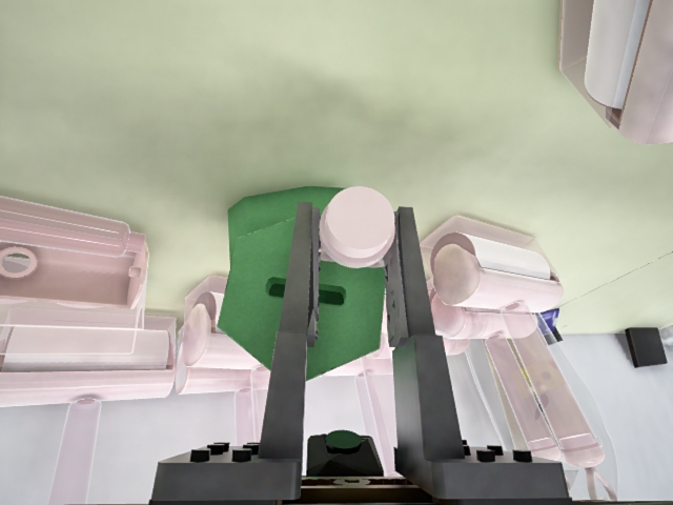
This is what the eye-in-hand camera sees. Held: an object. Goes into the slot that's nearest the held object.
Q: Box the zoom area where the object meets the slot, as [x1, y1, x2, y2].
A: [190, 120, 470, 400]
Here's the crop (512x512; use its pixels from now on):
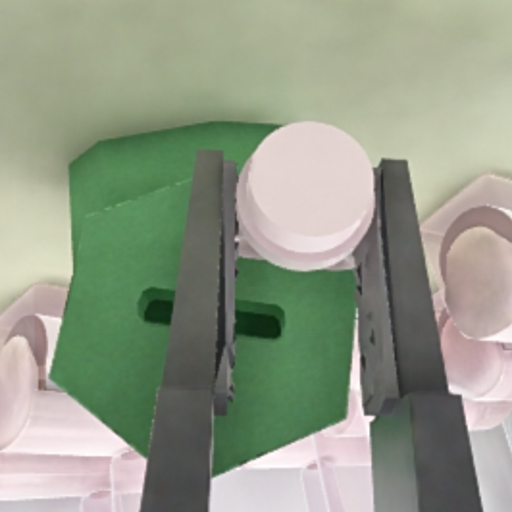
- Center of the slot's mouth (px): [211, 313]
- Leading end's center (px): [285, 257]
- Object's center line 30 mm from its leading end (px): [304, 201]
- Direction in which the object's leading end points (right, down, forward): [-0.07, 0.32, 0.94]
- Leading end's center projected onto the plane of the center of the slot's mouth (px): [278, 277]
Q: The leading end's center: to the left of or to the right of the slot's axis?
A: Right
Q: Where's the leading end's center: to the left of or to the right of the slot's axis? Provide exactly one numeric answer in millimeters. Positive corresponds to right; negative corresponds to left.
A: 15.1
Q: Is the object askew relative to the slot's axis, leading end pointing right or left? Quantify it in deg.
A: 0°
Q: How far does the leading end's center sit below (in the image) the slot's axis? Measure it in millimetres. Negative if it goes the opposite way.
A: -8.5
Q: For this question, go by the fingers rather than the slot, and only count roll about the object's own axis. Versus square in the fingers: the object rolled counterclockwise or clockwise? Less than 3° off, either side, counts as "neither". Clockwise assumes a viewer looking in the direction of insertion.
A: Clockwise
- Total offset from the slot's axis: 17.4 mm
